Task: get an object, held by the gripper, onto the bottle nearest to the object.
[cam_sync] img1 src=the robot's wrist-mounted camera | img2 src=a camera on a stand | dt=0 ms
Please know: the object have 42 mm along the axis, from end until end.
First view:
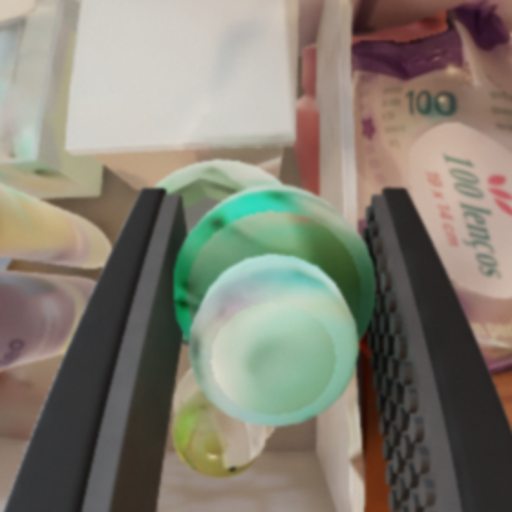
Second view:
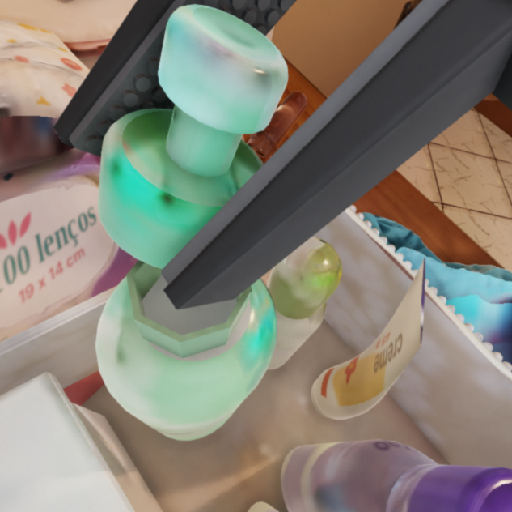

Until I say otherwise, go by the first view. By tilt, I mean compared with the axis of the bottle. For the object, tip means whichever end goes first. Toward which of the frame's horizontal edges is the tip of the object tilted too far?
Toward the top edge
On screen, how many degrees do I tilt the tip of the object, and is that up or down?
15°, down
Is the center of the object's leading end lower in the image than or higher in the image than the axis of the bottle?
Lower
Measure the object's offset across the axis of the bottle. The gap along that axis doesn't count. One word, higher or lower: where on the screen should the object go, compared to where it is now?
higher
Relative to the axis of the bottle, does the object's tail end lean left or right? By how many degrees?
Left, 1°
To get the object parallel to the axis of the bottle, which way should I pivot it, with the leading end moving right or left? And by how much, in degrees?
Left, 1°
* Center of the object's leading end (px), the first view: [274, 271]
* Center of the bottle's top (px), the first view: [204, 244]
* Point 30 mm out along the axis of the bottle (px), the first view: [180, 225]
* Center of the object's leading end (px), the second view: [179, 214]
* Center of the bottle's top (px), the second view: [191, 282]
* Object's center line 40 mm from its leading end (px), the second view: [233, 48]
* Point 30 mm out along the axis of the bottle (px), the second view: [187, 202]
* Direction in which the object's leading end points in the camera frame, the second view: [-0.46, 0.58, 0.67]
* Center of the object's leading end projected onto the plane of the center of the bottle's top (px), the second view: [180, 228]
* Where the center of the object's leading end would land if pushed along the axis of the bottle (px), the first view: [273, 272]
